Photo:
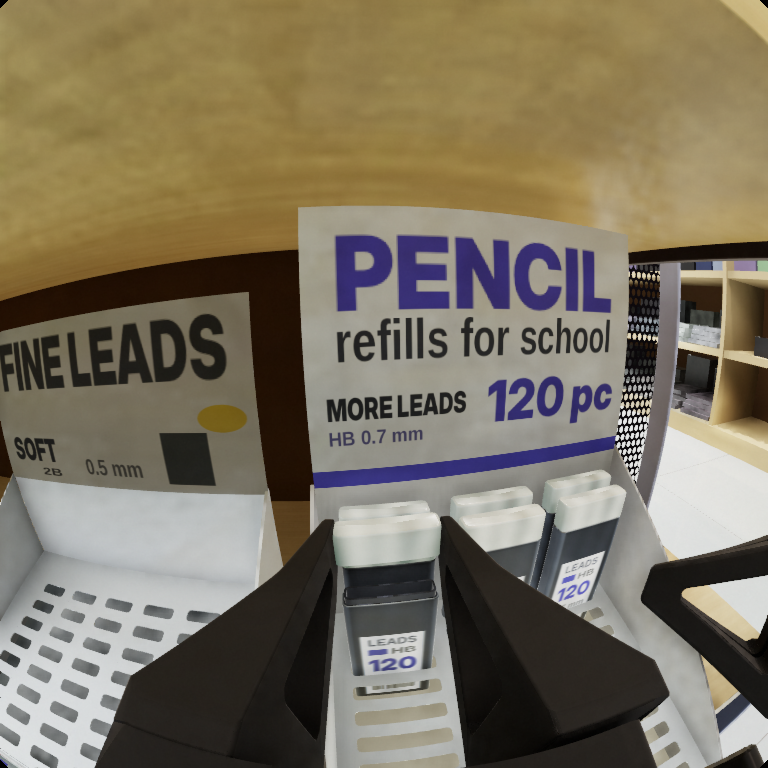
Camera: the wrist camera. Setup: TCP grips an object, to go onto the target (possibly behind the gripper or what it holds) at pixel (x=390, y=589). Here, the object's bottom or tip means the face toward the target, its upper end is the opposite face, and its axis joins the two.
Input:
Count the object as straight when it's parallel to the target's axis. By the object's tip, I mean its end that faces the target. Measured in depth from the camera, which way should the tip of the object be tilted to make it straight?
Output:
Toward the camera
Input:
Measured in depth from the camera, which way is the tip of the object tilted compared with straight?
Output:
Away from the camera
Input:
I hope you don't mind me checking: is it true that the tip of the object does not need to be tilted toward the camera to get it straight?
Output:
No
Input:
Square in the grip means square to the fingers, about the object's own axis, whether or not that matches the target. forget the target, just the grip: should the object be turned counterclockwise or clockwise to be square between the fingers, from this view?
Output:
clockwise
